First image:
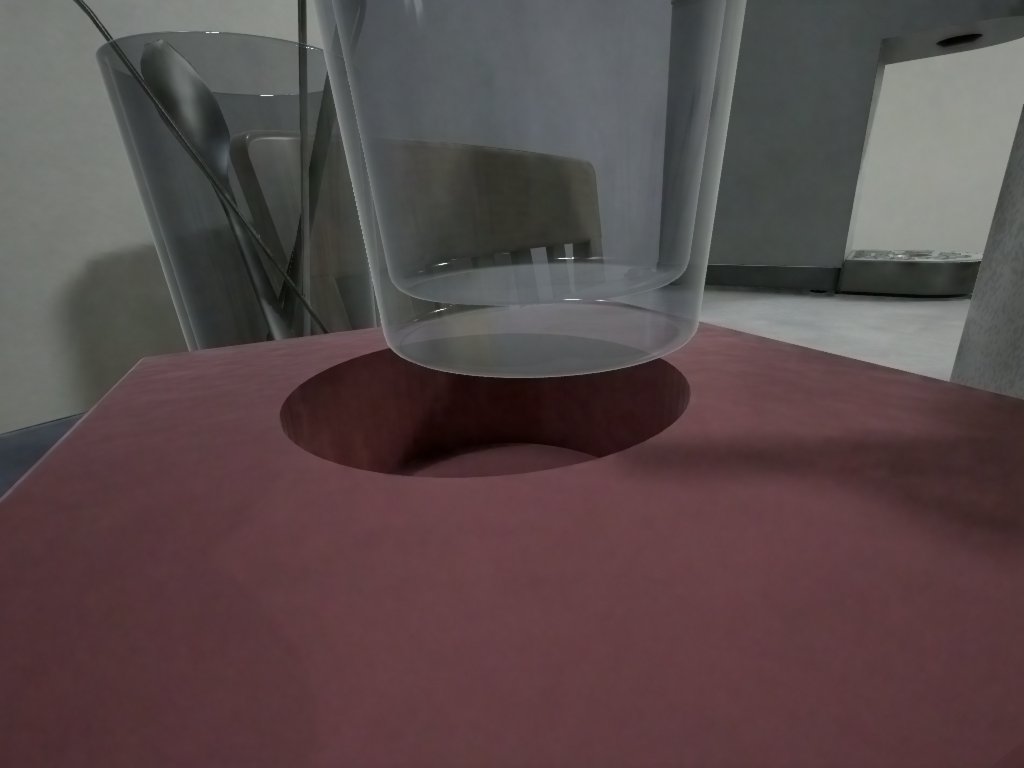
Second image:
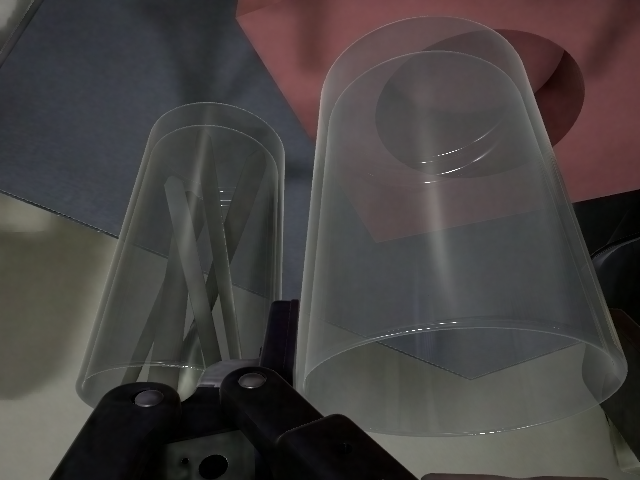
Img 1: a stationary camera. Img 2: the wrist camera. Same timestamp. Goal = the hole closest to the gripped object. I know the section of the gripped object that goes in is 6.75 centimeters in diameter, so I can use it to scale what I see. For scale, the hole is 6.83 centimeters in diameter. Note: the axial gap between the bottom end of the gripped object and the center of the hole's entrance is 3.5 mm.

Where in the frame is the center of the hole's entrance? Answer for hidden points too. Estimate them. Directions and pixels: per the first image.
(487, 379)

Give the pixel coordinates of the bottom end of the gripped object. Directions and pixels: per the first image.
(538, 330)

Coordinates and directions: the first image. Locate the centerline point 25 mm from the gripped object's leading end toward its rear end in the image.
(534, 207)

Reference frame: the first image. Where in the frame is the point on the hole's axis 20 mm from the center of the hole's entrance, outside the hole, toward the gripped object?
(480, 264)

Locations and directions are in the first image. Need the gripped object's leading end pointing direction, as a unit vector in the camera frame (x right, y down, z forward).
[0.05, 0.94, 0.35]

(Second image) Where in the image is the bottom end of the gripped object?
(420, 96)

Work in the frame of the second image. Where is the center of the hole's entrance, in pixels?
(476, 113)

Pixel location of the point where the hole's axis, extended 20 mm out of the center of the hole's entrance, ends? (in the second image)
(483, 158)

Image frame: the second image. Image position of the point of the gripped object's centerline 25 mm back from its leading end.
(427, 156)

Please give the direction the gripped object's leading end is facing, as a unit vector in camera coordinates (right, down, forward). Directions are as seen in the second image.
[0.01, -0.84, 0.54]

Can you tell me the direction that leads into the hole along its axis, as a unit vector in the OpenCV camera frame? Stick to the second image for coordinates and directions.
[0.03, -0.83, 0.55]

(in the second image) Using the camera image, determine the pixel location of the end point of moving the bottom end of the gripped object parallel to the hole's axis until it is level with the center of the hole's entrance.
(420, 88)

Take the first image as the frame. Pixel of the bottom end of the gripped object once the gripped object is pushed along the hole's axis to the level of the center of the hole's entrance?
(539, 346)

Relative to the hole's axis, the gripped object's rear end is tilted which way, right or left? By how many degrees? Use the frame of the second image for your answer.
0.8° right

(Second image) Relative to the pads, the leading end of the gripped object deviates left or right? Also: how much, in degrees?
0.4° left

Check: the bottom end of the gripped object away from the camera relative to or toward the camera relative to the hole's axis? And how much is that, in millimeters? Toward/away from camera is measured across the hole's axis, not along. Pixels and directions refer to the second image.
16 mm toward

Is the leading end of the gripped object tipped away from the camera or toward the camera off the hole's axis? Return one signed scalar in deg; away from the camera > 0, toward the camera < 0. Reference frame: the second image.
-0.8

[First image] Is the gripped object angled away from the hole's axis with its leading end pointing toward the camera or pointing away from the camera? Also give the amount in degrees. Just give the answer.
1.0° away

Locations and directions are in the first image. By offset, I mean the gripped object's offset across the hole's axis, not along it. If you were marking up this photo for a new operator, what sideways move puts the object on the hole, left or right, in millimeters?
Left, 10 mm

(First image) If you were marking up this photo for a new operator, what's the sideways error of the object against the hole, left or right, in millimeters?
Right, 10 mm
